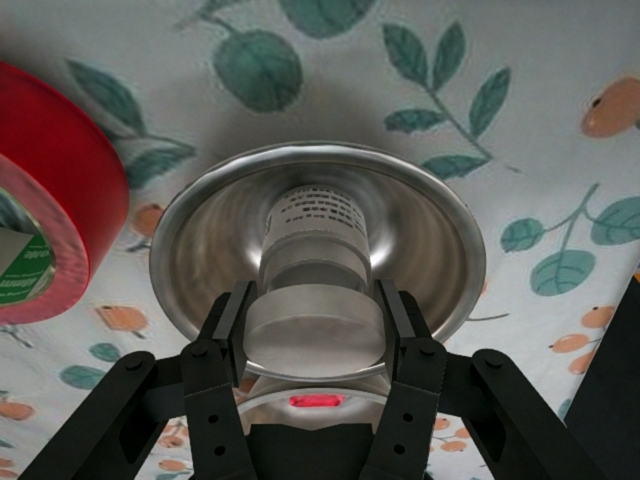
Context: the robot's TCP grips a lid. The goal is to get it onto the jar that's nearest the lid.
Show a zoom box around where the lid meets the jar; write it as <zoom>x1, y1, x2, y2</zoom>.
<zoom>230, 190, 430, 390</zoom>
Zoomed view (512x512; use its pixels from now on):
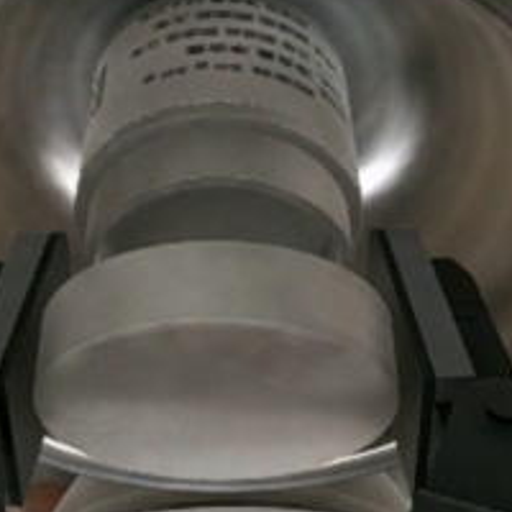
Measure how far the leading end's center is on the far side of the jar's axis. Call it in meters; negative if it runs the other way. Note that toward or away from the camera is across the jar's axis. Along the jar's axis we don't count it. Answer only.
-0.002
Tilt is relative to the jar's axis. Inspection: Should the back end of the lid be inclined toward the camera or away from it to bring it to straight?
The back end should be inclined 11° toward the camera.
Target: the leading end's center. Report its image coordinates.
(217, 334)
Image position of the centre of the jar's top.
(218, 277)
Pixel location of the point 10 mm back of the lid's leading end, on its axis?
(216, 398)
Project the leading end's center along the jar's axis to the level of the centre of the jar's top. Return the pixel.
(217, 269)
